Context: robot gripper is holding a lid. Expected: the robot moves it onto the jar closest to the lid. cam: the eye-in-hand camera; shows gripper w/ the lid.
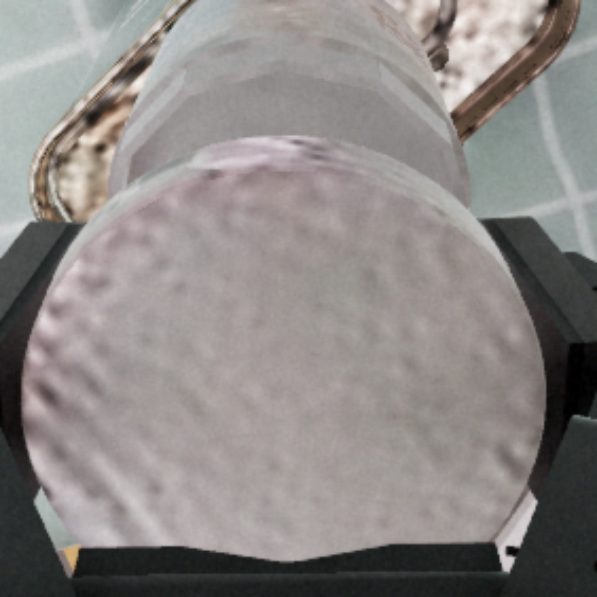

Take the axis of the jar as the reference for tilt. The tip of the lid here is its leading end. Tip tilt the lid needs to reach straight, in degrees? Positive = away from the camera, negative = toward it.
-6°

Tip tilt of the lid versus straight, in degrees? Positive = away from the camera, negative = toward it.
+6°

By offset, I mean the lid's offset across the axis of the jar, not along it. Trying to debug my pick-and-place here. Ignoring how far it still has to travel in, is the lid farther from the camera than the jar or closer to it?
Farther

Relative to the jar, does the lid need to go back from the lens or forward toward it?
Forward toward the lens, 2.1 mm.
